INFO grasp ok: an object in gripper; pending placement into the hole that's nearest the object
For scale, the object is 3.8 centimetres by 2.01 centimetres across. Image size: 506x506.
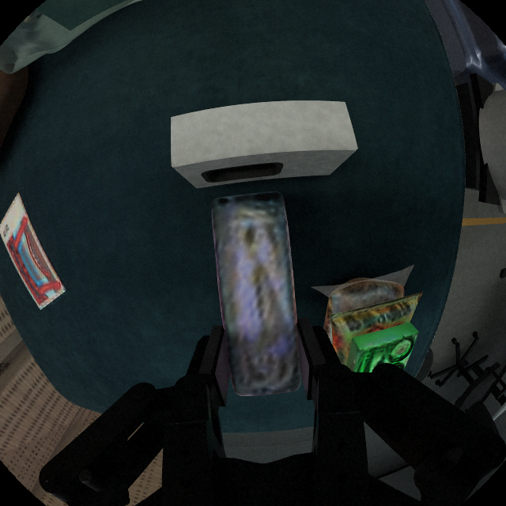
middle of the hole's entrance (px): [242, 172]
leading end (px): [246, 197]
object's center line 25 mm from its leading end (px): [251, 242]
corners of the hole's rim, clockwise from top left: [203, 172], [279, 162], [275, 174], [211, 182]
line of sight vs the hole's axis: 72°
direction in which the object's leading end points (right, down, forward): [-0.11, -0.98, 0.15]
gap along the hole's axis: 14.7 mm
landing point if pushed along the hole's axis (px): [243, 172]

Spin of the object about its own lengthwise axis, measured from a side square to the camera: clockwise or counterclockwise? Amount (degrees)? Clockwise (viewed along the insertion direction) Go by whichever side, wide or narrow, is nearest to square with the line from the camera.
3° counterclockwise

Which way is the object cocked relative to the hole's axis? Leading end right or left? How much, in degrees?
0°

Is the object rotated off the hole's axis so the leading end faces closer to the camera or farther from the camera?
farther

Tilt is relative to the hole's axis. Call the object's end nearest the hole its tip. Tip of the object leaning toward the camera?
No

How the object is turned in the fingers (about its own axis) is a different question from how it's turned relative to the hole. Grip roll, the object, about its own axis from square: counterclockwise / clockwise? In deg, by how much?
1° counterclockwise
